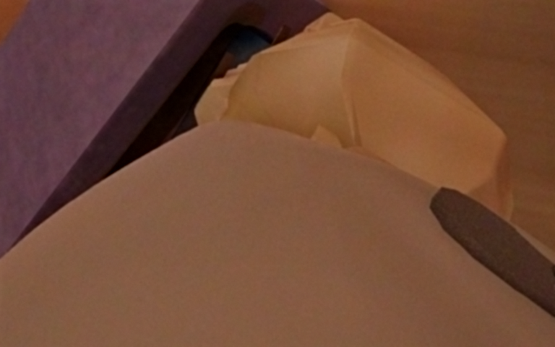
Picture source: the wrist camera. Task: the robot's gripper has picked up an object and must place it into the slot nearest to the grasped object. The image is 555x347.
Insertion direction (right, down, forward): [-0.71, -0.70, 0.11]
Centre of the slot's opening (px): [163, 122]
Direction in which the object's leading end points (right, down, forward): [-0.79, -0.59, 0.18]

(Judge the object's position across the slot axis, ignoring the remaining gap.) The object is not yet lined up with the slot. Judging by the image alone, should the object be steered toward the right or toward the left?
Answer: Toward the left
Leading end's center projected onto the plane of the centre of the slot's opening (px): [166, 110]

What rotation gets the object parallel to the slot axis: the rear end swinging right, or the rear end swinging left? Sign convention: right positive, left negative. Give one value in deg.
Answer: -7

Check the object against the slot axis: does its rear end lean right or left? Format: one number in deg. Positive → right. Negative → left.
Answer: 7
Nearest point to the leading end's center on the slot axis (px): [180, 140]

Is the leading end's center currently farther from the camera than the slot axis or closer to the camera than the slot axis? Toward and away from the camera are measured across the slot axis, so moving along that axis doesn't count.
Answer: Closer

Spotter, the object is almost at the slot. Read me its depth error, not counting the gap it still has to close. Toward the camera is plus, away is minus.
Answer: +7.7 mm
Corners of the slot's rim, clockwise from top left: [229, 20], [254, 28], [112, 202], [74, 215]

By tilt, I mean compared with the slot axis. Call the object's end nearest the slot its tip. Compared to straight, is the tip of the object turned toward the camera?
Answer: No

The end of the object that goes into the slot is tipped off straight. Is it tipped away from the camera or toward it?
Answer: away
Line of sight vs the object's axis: 70°

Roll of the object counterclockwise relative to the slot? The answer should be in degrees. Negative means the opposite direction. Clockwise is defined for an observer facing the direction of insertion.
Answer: -1
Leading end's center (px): [184, 128]
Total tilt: 9°
